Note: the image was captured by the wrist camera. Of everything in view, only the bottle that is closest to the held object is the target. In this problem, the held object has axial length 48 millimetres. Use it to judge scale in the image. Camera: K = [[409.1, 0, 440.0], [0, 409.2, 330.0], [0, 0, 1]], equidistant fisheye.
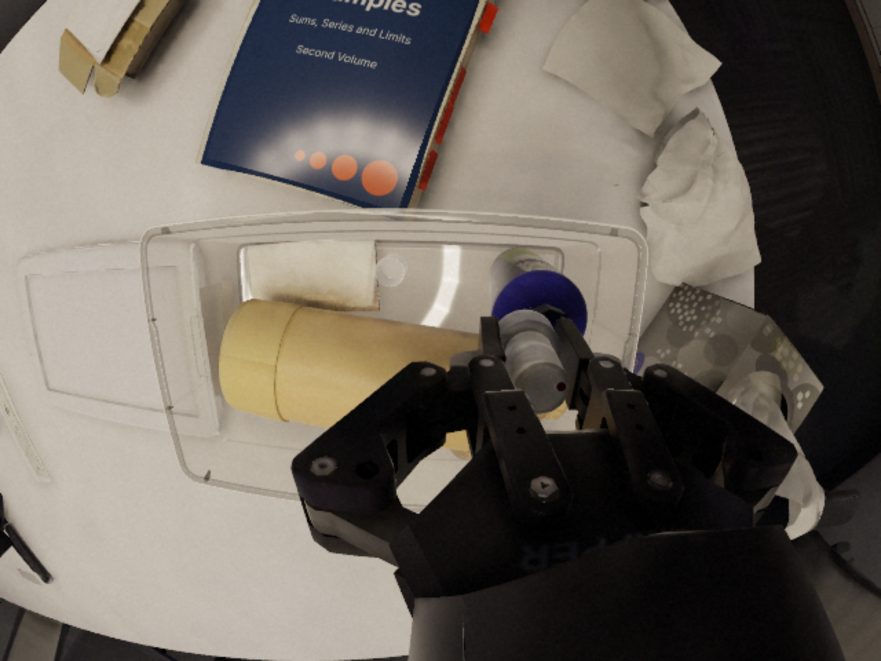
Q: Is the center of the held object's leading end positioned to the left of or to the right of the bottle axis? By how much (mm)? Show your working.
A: Leading end at (523, 340), bottle at (550, 333)
Gap along the axis ≈ 12.0 mm
Pushed straight on, it lands at (518, 332)
Its miss has a component of 31.8 px left
Scale that way ≈ 2.11 px/mm
Offset = 31.8 / 2.11 = 15.1 mm
So: 15.1 mm left
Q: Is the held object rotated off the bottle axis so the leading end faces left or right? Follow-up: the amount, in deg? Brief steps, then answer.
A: Leading end at (523, 340)
30 mm back along its center line: (536, 367)
If it were straight, that would be at (537, 365)
The difference has a component of 0.8 px left
At about 2.68 px/mm, that's 0.8 / 2.68 = 0.3 mm
Its rear end leans asin(0.3 / 30) = 1° that way, so its leading end points right
So: 1 degree right
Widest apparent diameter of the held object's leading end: 65 px
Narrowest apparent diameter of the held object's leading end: 60 px
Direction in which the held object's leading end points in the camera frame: [0.02, -0.30, 0.95]
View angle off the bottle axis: 22 degrees
